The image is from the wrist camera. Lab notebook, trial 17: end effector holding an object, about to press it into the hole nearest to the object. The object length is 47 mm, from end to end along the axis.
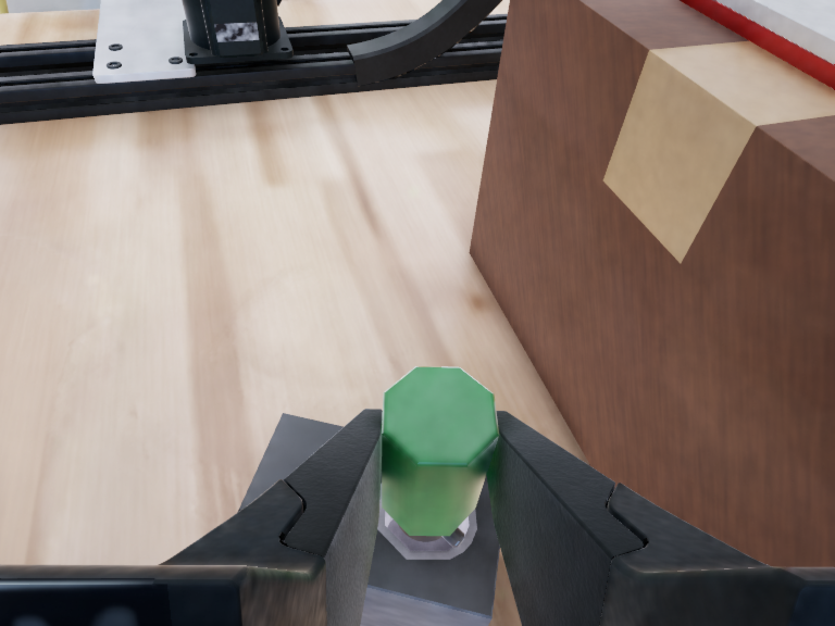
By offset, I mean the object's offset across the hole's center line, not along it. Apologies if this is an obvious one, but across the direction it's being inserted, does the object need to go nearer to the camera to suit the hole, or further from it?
further
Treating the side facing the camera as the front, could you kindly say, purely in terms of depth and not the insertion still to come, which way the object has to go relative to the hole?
Toward the back
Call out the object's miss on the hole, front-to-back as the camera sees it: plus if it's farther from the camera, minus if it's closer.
-4.5 mm
